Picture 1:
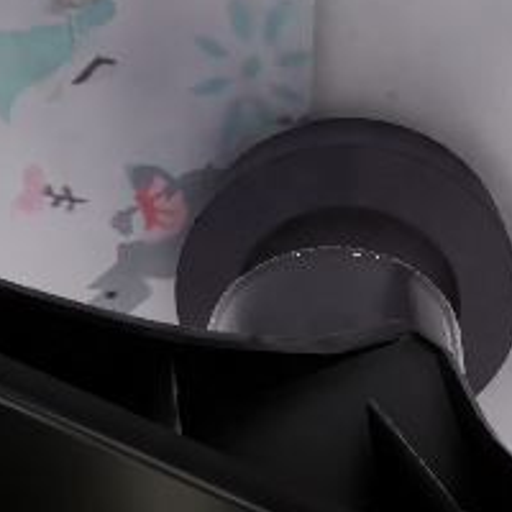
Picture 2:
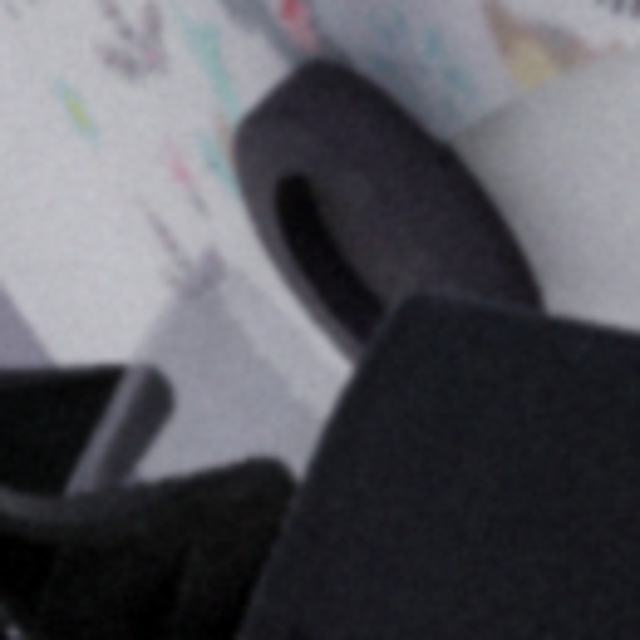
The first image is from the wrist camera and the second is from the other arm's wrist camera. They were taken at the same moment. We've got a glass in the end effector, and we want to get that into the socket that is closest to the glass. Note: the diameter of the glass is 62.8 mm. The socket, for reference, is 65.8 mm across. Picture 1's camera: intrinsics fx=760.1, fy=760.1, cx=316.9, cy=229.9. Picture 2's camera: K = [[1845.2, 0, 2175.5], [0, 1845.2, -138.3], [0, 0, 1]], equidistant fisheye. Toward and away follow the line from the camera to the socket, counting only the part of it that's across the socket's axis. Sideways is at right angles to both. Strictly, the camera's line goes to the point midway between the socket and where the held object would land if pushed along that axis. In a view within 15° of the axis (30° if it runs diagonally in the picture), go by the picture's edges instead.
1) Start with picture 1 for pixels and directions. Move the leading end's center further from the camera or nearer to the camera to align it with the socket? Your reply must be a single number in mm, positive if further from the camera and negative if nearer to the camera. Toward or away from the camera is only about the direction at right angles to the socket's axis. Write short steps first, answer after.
Picture 1: leading end at (333, 349), socket at (346, 309)
Picture 2: leading end at (287, 350), socket at (358, 282)
Let g be the gap along the axis, d the offset away from picture 1's camera, and s the offset to the right in picture 1
s ≈ -3.0 mm
In picture 1 it looks 10.1 mm out along the axis: 0.52 g + 0.85 d + 0.01 s = 10.1
In picture 2 it looks 26.4 mm out along the axis: 0.93 g + 0.37 d + 0.04 s = 26.4
Solving: g = 31.4 mm, d = -7.3 mm
Answer: 7.3

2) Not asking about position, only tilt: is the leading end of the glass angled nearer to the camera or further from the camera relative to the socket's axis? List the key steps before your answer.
If it were straight, the glass would be seen about 35° from end-on
It's seen about 42° from end-on
Its back end leans 42 - 35 = 7° further from the camera, so its leading end points nearer to the camera
Answer: Nearer

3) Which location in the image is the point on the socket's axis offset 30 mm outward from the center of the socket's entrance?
(343, 371)

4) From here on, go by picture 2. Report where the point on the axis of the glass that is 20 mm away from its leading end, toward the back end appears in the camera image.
(241, 409)

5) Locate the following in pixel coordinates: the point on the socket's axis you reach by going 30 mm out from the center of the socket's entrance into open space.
(290, 360)

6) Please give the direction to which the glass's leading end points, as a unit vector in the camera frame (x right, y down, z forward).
[0.10, -0.56, 0.82]

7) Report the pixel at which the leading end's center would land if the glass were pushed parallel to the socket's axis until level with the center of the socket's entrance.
(360, 267)

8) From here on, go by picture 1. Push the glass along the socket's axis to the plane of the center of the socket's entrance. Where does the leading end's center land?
(337, 286)
